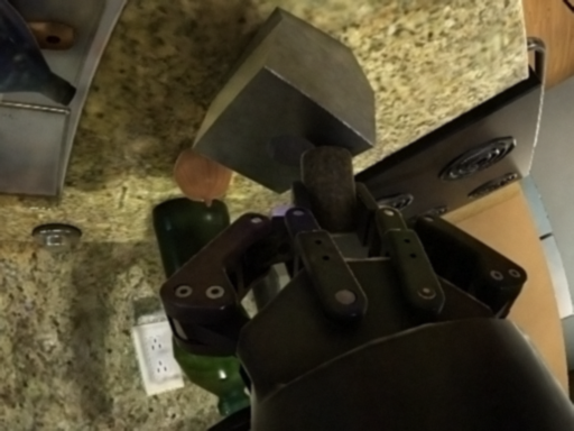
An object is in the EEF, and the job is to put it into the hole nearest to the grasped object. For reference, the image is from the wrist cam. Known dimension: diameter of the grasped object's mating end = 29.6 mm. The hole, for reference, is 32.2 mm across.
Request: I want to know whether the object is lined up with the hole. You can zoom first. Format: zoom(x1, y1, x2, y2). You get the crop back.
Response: zoom(250, 110, 440, 300)
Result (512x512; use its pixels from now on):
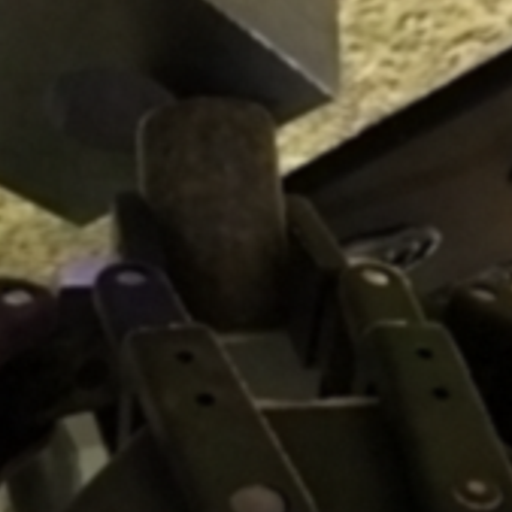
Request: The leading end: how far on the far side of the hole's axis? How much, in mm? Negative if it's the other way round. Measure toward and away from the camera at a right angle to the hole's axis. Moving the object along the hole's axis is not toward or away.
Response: -10.1
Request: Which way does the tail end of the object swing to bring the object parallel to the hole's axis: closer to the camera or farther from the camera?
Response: Closer
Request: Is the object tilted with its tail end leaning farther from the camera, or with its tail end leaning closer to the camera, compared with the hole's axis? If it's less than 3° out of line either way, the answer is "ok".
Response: Farther
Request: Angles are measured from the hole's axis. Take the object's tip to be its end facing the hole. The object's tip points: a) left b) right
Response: a
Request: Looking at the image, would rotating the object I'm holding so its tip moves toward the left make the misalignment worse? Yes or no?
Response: Yes
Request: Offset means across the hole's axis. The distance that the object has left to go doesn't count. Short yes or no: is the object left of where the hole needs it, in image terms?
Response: No
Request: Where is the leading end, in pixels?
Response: (204, 115)
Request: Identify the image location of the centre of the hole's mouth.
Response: (113, 112)
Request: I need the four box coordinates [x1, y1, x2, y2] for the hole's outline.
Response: [42, 67, 184, 153]
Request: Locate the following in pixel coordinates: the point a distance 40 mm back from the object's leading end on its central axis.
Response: (216, 300)
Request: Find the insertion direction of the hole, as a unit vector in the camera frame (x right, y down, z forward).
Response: [0.16, -0.90, 0.41]
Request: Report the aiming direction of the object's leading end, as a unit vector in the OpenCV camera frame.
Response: [-0.04, -0.99, 0.15]
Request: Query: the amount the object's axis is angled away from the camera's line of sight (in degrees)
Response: 70°
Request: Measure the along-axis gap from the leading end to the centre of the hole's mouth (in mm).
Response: 4.2 mm
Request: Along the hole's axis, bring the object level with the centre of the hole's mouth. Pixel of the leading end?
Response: (206, 100)
